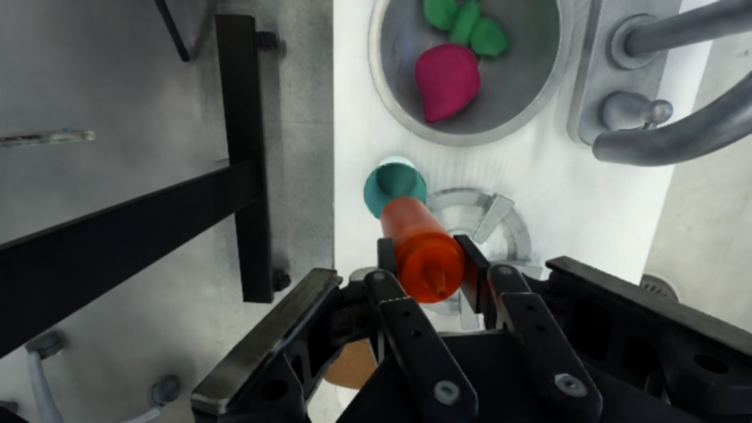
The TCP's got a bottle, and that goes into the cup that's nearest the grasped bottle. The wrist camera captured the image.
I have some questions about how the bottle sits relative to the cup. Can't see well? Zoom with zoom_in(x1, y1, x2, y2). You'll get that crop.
zoom_in(320, 50, 570, 300)
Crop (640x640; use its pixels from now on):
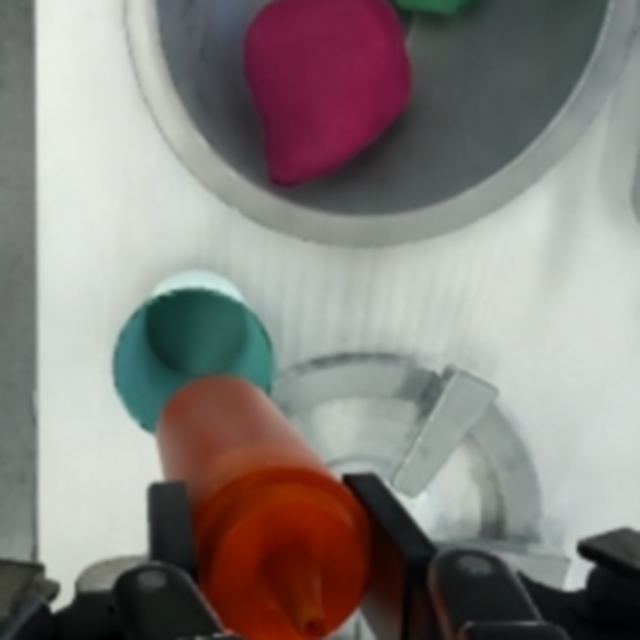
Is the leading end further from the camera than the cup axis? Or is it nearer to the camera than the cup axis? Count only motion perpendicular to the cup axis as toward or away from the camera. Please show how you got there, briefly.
Leading end at (217, 434), cup at (193, 369)
Gap along the axis ≈ 18.9 mm
Pushed straight in, it lands at (216, 413)
Its miss has a component of 44.4 px further from the camera
Scale that way ≈ 3.32 px/mm
Offset = 44.4 / 3.32 = 13.4 mm
Answer: Further
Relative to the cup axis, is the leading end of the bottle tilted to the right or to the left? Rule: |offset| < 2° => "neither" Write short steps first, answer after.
Leading end at (217, 434)
50 mm back along its center line: (247, 496)
If it were straight, that would be at (220, 508)
The difference has a component of 27.4 px to the right
At about 4.65 px/mm, that's 27.4 / 4.65 = 5.9 mm
Its tail end leans asin(5.9 / 50) = 7° that way, so its leading end points to the left
Answer: Left
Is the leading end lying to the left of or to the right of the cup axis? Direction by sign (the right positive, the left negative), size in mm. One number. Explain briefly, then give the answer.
Leading end at (217, 434), cup at (193, 369)
Gap along the axis ≈ 18.9 mm
Pushed straight in, it lands at (216, 413)
Its miss has a component of 23.6 px to the right
Scale that way ≈ 3.44 px/mm
Offset = 23.6 / 3.44 = 6.9 mm
Answer: 6.9
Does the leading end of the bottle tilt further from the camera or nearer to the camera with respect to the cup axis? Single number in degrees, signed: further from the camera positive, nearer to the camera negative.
3
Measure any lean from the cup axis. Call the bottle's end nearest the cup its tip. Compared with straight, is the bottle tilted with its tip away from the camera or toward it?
It's tilted with its tip away from the camera.
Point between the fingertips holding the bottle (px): (261, 521)
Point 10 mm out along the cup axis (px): (192, 378)
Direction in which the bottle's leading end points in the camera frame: [-0.05, -0.24, 0.97]
